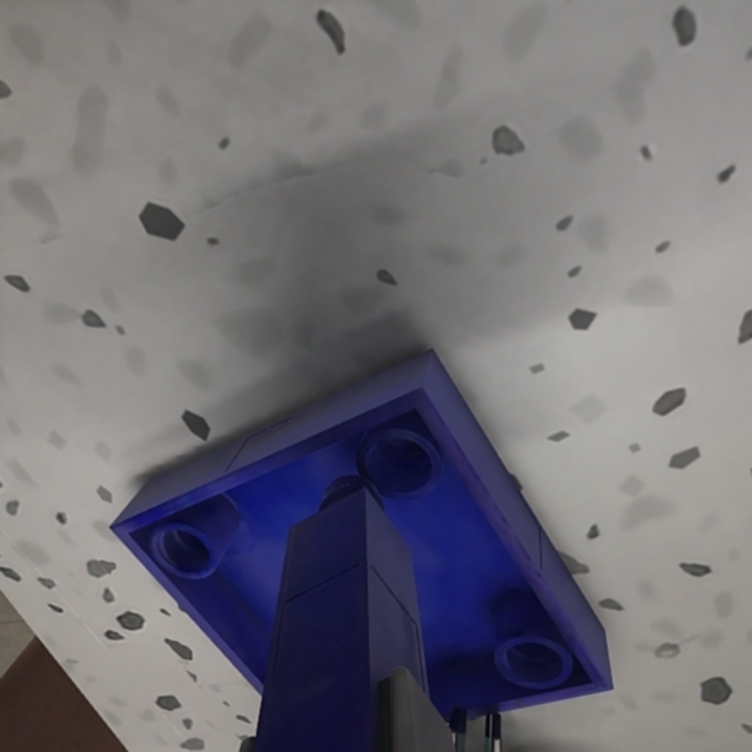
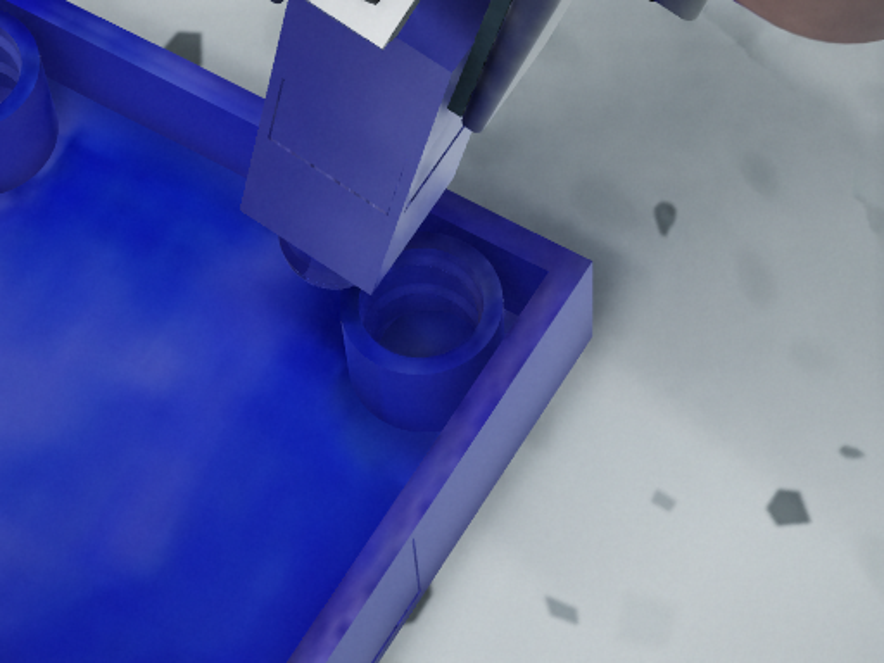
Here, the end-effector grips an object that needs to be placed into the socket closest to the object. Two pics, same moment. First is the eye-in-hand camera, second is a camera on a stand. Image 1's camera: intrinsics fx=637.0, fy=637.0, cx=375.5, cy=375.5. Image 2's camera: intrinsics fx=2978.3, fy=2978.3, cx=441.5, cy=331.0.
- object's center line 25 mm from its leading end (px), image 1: [350, 537]
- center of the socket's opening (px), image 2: [421, 302]
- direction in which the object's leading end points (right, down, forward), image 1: [-0.03, -0.38, 0.93]

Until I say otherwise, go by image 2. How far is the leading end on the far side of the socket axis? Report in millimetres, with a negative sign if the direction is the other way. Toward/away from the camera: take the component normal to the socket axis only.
+11.8

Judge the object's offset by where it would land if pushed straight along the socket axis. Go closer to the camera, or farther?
Closer.

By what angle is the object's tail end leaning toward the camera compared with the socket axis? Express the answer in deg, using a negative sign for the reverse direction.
+10.0
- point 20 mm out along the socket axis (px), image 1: [389, 499]
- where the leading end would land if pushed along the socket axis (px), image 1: [355, 484]
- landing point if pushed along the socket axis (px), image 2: [334, 261]
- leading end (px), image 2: [331, 242]
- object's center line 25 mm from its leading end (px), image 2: [347, 194]
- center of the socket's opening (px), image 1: [398, 465]
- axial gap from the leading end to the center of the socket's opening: 7.8 mm
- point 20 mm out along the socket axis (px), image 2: [416, 251]
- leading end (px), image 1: [351, 497]
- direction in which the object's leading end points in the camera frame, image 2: [-0.15, 0.34, 0.93]

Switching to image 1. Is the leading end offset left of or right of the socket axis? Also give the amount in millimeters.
left, 13.2 mm
